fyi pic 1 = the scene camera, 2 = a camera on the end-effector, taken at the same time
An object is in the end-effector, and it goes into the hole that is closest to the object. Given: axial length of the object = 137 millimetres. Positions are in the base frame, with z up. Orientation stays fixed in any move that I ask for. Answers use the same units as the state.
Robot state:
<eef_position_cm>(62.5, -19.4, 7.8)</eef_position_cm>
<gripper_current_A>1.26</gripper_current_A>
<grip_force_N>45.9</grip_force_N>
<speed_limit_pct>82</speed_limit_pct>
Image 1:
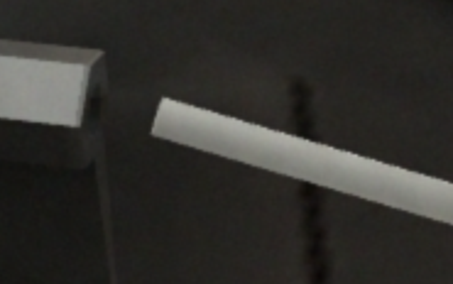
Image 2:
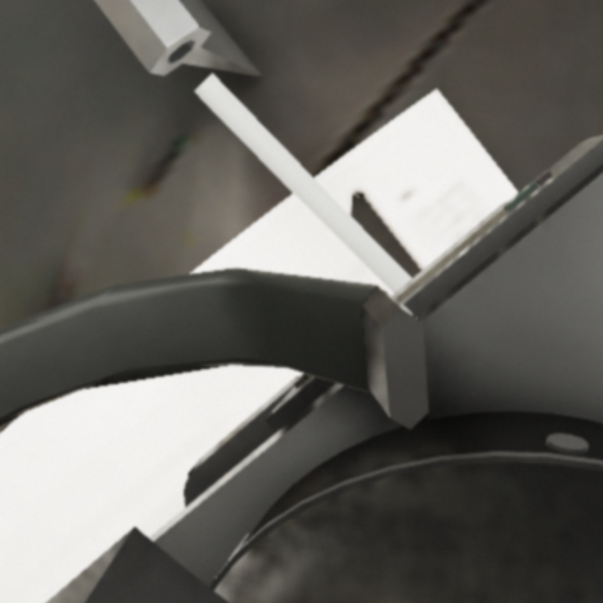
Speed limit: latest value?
82%
